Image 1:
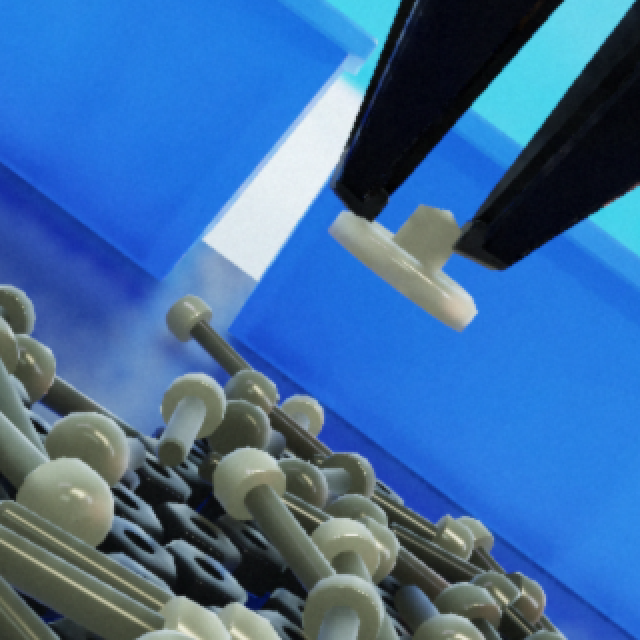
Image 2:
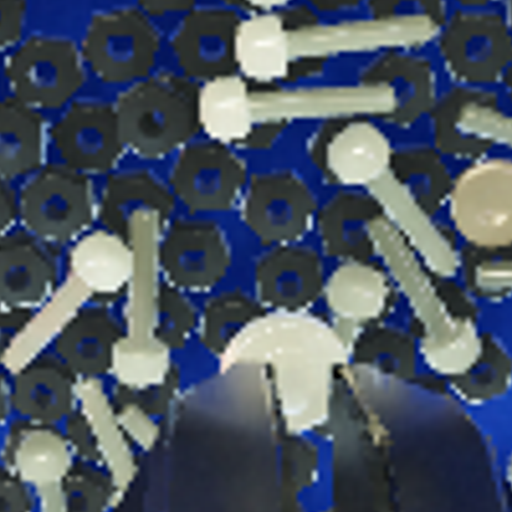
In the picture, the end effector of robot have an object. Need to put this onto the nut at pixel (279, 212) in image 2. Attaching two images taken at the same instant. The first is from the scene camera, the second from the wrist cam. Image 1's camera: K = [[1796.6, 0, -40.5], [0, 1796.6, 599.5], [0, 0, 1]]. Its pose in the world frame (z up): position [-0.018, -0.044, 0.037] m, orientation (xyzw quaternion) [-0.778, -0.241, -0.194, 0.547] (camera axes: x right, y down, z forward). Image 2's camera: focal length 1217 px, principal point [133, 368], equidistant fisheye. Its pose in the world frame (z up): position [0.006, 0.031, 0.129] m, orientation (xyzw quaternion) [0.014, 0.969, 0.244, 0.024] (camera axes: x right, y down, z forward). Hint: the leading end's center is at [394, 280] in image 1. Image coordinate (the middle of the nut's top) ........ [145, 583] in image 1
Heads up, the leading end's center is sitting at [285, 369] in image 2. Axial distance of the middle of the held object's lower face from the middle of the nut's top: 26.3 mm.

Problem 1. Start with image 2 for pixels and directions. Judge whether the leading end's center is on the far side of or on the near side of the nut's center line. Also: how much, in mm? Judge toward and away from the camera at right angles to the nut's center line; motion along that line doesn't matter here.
far side, 5.0 mm
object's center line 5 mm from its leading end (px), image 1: [442, 221]
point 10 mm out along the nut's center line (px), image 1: [232, 472]
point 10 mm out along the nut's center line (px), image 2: [286, 247]
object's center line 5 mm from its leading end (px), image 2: [288, 395]
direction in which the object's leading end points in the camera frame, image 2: [0.05, -0.46, 0.89]
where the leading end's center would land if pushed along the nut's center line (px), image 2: [267, 257]
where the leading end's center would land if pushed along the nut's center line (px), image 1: [163, 573]
